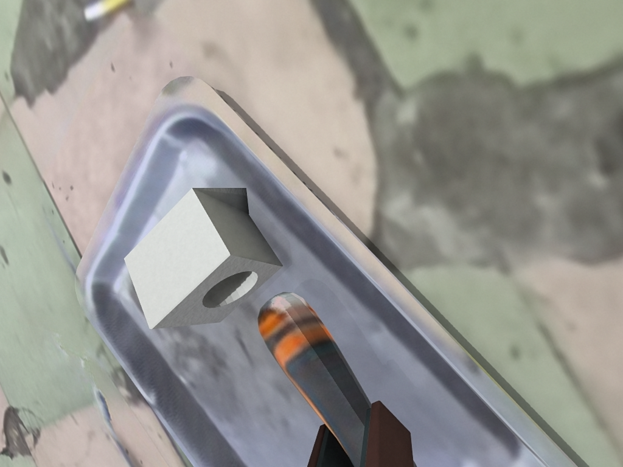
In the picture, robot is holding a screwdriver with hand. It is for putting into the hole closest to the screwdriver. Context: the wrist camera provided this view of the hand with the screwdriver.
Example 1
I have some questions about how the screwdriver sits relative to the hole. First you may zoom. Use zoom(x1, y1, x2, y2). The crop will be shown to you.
zoom(110, 107, 470, 467)
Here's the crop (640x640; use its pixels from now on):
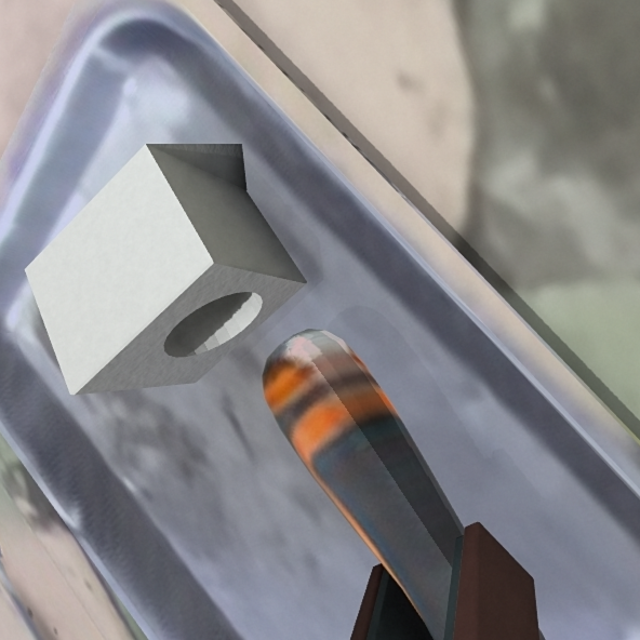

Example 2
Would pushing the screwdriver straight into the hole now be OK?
Not yet. Swing the screwdriver's tail end 4 degrees to the left and 14 degrees toward the viewer, pivoting on its leading end. Shift the screwdriver 14.4 mm to the left and 3.5 mm away from the viewer. Then guide it straight in.
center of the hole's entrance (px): [215, 325]
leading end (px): [285, 340]
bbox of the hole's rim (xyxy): [163, 291, 262, 357]
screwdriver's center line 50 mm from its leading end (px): [394, 500]
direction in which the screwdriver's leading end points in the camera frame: [-0.59, -0.79, 0.18]
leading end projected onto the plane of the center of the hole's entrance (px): [257, 294]
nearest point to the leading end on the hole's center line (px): [241, 373]
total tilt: 15 degrees
